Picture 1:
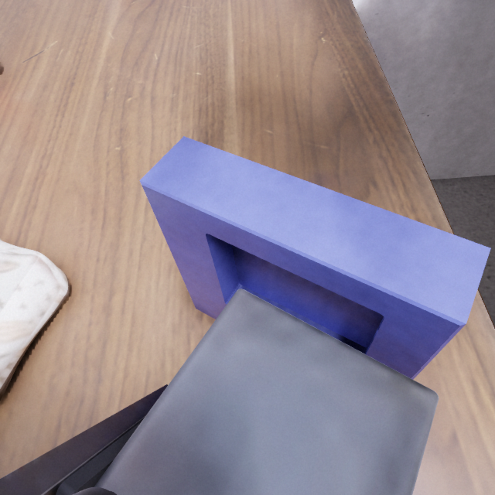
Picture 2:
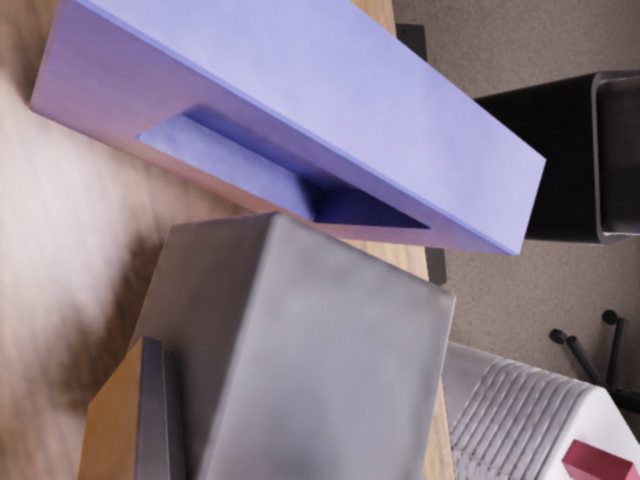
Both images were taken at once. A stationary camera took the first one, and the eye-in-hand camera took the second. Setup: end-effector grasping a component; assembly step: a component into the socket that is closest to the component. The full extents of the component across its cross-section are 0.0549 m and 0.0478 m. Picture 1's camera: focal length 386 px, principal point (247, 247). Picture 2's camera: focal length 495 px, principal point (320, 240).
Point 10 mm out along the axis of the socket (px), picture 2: (260, 222)
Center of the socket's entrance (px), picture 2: (275, 181)
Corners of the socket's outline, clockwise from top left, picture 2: (132, 137), (201, 101), (433, 229), (314, 222)
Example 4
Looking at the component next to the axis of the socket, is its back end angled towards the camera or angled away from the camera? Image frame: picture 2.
Towards
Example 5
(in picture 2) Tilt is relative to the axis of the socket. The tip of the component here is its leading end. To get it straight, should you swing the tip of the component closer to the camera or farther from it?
closer
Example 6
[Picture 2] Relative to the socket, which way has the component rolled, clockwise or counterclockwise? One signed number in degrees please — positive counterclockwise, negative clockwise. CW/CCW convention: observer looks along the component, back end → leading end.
-4.2
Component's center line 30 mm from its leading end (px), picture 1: (266, 467)
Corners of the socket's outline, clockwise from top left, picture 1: (204, 232), (385, 316), (356, 374), (225, 304)
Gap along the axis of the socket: 12.7 mm
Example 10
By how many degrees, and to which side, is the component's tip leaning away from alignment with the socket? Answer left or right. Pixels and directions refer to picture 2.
3.9 degrees, left
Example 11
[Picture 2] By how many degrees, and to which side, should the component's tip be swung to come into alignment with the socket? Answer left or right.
3.9 degrees, right
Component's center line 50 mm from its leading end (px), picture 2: (254, 472)
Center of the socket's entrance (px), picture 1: (286, 308)
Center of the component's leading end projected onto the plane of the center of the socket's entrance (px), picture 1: (333, 334)
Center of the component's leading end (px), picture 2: (311, 257)
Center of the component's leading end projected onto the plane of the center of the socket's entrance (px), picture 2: (328, 208)
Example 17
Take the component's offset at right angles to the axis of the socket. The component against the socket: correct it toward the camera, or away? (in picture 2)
toward the camera
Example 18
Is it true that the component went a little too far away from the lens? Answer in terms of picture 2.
Yes
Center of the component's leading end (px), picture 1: (315, 369)
